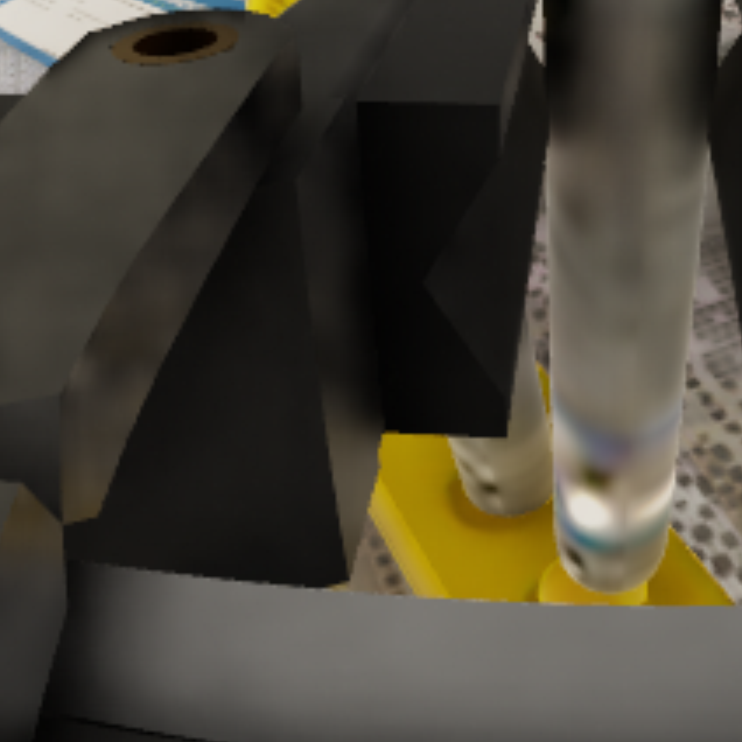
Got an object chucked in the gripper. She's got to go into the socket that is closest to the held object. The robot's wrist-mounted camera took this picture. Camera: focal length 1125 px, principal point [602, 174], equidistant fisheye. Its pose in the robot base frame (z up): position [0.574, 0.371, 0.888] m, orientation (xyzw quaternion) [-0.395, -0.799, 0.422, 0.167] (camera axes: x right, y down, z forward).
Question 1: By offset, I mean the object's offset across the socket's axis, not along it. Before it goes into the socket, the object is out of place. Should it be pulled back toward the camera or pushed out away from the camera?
Pushed out
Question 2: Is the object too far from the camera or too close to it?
Too close to the camera, by 3 mm.
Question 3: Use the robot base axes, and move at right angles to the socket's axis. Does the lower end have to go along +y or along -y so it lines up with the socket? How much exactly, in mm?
-y, 4 mm
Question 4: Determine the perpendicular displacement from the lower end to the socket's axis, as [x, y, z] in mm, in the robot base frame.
[0.1, -4.3, 0.0]
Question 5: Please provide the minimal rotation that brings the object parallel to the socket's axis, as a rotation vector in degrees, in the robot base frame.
[4, 3, 0]
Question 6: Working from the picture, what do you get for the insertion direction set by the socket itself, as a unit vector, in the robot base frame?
[0.00, 0.00, -1.00]
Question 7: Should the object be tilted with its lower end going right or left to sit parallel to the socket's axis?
Right
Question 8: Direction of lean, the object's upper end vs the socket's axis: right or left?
Right
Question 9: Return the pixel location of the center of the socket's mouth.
[592, 590]
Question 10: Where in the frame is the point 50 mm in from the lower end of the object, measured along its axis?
[620, 312]
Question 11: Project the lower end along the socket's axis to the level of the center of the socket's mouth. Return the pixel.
[614, 603]
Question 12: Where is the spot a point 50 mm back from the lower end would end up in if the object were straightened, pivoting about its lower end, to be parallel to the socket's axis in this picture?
[583, 314]
